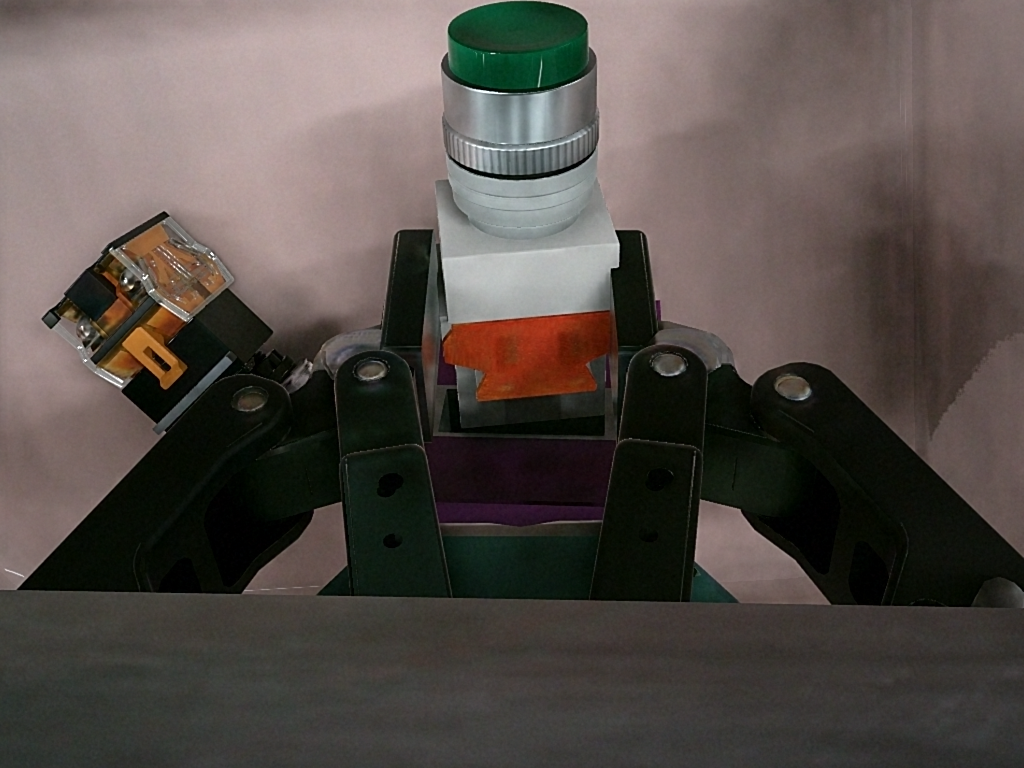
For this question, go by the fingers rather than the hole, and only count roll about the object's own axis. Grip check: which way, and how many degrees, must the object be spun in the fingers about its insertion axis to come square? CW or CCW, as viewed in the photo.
CW 6°
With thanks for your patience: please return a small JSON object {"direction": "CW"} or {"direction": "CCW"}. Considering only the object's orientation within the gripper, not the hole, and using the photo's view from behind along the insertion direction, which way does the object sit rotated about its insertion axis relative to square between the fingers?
{"direction": "CCW"}
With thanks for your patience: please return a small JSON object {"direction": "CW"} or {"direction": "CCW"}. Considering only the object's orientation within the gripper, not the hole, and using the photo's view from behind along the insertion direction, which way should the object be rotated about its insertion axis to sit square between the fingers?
{"direction": "CW"}
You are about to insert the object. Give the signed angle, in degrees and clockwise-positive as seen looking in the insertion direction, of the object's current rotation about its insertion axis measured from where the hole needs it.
-10°
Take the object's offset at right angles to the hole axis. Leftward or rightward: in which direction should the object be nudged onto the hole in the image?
Leftward
